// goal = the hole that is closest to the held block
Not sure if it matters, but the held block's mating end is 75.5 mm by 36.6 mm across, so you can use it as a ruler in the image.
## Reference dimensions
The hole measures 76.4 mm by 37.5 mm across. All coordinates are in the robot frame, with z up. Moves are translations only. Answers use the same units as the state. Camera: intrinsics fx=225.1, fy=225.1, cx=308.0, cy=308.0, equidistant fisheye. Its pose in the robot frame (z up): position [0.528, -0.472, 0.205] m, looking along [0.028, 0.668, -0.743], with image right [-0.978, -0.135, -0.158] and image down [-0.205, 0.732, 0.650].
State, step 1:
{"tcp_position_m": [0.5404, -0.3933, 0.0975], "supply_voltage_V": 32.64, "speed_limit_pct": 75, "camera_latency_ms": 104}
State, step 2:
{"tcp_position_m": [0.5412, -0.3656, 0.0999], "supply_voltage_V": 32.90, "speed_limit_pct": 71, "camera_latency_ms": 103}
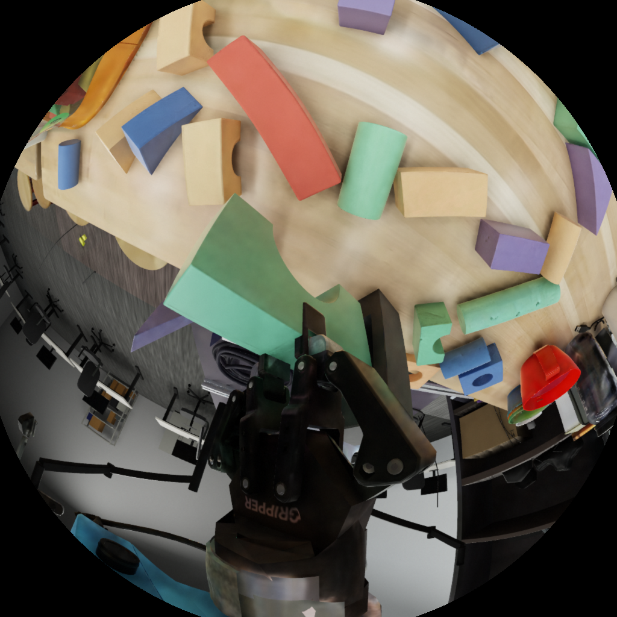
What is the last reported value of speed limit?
71%
